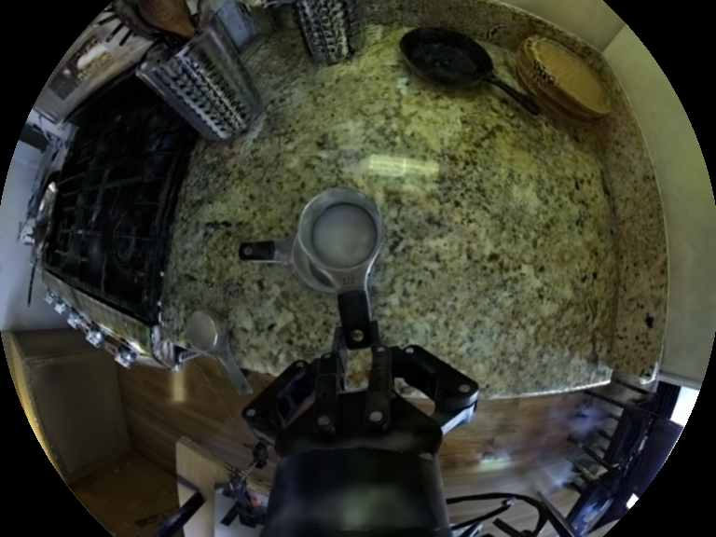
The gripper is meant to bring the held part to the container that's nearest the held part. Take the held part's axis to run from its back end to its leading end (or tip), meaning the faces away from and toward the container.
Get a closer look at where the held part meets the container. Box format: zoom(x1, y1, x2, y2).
zoom(250, 150, 430, 330)
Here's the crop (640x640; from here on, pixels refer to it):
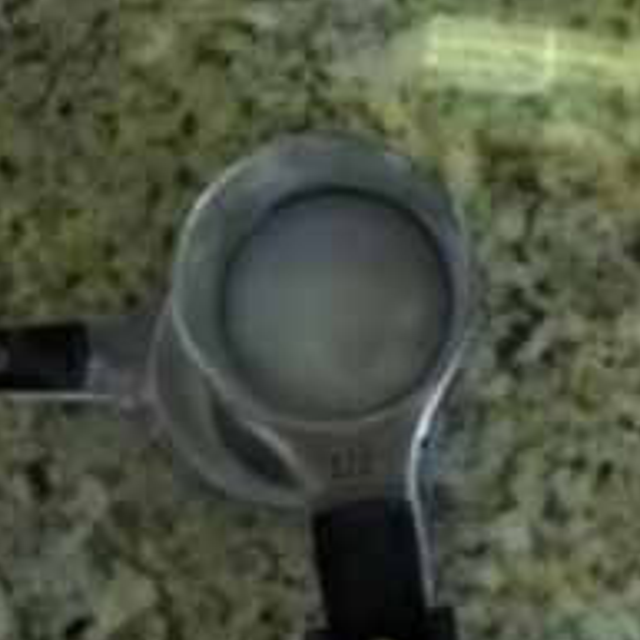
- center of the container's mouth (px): (297, 355)
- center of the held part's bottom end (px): (335, 302)
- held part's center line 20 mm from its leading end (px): (327, 289)
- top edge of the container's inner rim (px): (300, 210)
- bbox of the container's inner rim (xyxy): [154, 210, 449, 508]
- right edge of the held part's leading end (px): (455, 301)
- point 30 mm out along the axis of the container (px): (278, 337)
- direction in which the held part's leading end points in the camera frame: [0.04, 0.02, 1.00]
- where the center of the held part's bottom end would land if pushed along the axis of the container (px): (339, 310)
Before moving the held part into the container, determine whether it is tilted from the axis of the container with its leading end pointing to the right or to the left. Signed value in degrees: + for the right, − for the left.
-1.6
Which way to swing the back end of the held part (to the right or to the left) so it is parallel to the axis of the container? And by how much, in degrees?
1.6 degrees left
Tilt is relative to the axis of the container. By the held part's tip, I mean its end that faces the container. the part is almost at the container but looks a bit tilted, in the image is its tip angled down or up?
its tip is angled up.
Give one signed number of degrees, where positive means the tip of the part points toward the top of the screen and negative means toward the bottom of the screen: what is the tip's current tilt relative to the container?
3.5
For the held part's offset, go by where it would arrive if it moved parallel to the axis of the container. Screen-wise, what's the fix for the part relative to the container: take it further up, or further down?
Take it further down on the screen.
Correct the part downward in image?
Yes
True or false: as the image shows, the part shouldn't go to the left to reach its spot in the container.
False
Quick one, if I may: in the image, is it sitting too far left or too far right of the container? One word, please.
right
